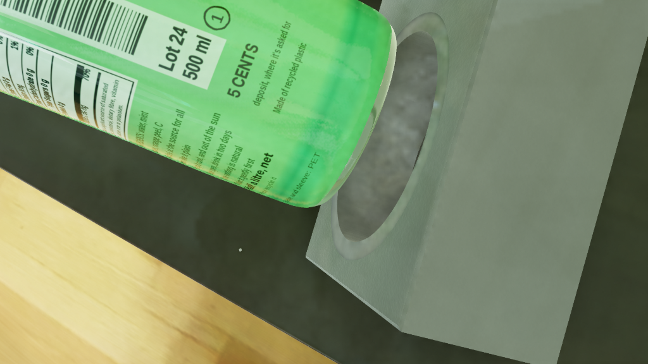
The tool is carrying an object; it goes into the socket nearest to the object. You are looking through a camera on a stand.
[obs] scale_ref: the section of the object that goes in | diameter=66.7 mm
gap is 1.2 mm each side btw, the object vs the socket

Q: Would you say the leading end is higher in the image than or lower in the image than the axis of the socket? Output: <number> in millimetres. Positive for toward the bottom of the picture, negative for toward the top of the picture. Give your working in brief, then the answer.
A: Leading end at (354, 119), socket at (380, 137)
Gap along the axis ≈ 8.7 mm
Pushed straight in, it lands at (378, 128)
Its miss has a component of 8.0 px toward the top of the picture
Scale that way ≈ 3.11 px/mm
Offset = 8.0 / 3.11 = 2.6 mm
Answer: -2.6

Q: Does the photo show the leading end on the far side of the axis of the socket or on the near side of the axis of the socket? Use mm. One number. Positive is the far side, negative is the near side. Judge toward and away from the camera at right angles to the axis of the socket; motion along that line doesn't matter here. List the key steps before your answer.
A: Leading end at (354, 119), socket at (380, 137)
Gap along the axis ≈ 8.7 mm
Pushed straight in, it lands at (378, 128)
Its miss has a component of 4.3 px to the far side
Scale that way ≈ 0.98 px/mm
Offset = 4.3 / 0.98 = 4.4 mm
Answer: 4.4

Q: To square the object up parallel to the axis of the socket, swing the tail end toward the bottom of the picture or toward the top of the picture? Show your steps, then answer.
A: Leading end at (354, 119)
50 mm back along its center line: (206, 56)
If it were straight, that would be at (202, 67)
The difference has a component of 11.3 px toward the top of the picture
At about 3.34 px/mm, that's 11.3 / 3.34 = 3.4 mm
Its tail end leans asin(3.4 / 50) = 4° that way, so its leading end points toward the bottom of the picture
Answer: Down

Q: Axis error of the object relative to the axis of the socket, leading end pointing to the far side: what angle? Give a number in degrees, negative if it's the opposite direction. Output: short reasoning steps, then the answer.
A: If it were straight, the object would be seen about 75° from end-on
It's seen about 77° from end-on
Its tail end leans 77 - 75 = 2° to the far side, so its leading end points to the near side
Answer: -2
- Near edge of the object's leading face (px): (378, 126)
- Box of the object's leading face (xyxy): [316, 32, 400, 206]
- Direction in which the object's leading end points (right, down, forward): [0.91, 0.36, 0.21]
